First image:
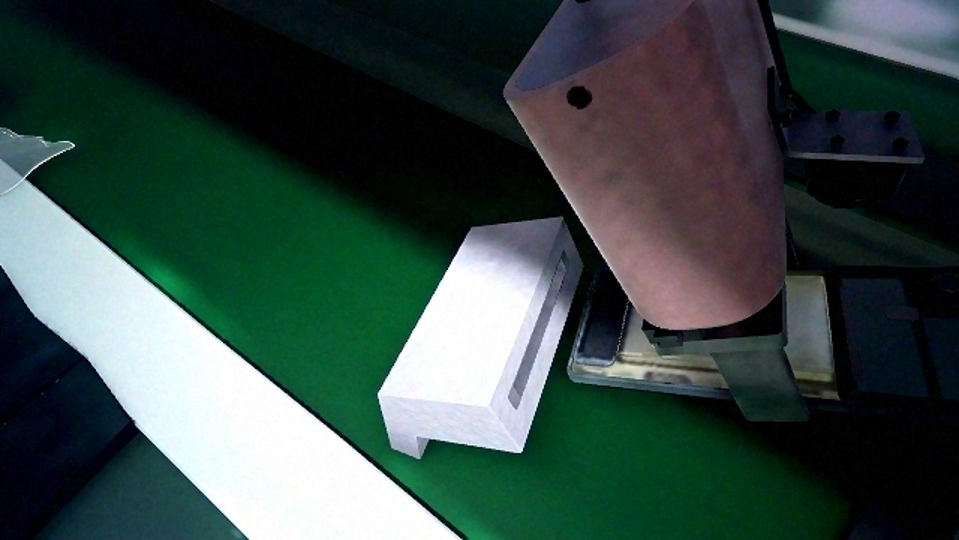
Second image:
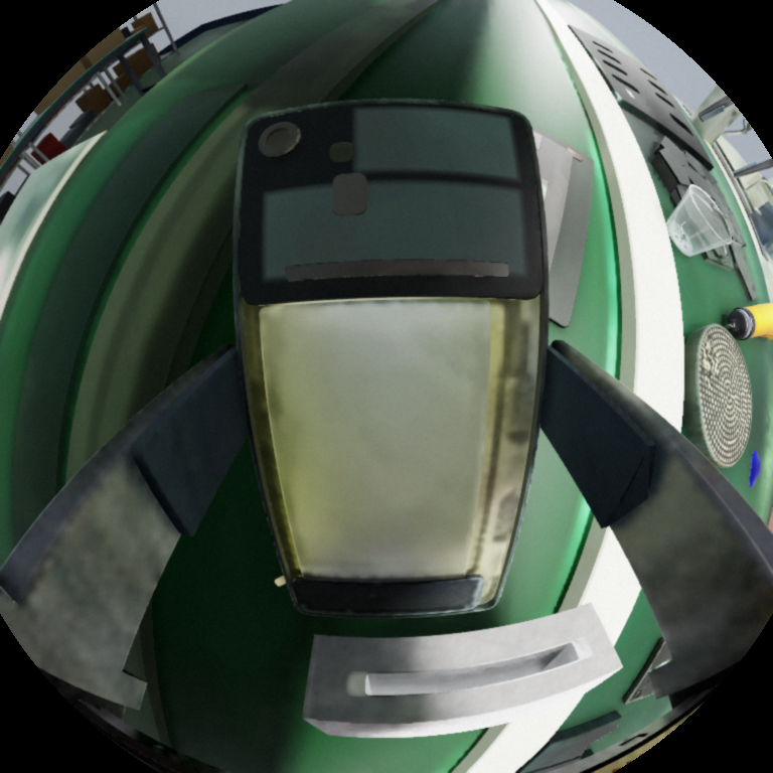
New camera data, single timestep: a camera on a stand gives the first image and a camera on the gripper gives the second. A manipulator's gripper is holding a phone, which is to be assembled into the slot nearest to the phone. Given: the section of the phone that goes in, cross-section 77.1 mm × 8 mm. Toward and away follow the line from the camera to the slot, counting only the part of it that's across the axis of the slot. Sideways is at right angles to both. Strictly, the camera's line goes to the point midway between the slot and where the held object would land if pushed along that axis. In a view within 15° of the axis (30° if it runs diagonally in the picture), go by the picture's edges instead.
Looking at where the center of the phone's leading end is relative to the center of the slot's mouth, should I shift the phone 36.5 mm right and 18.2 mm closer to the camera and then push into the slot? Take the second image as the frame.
Not yet. Tilt the phone's tail end 3° right and 5° closer to the camera, pivoting on its leading end. Then make that move, and guide it straight in.
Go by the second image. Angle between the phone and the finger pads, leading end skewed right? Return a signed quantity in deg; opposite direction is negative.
1
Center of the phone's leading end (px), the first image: [582, 319]
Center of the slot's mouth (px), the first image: [542, 321]
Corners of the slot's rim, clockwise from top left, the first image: [561, 258], [566, 270], [520, 397], [512, 386]
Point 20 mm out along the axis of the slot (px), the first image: [582, 322]
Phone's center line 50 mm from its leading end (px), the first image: [683, 324]
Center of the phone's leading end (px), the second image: [397, 611]
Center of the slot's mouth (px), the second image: [479, 675]
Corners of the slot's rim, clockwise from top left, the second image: [365, 673], [572, 641], [579, 659], [365, 694]
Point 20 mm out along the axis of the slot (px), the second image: [494, 657]
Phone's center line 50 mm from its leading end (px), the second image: [396, 514]
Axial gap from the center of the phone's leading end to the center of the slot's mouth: 3.6 mm
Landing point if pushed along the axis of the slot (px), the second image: [397, 615]
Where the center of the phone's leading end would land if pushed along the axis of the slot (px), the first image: [576, 319]
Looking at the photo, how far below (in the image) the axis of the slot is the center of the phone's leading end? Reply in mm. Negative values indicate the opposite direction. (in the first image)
-1.4
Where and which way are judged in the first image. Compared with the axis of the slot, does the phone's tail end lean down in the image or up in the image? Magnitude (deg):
Down, 3°
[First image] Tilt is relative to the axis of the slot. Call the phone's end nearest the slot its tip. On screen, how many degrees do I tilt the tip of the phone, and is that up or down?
3°, down
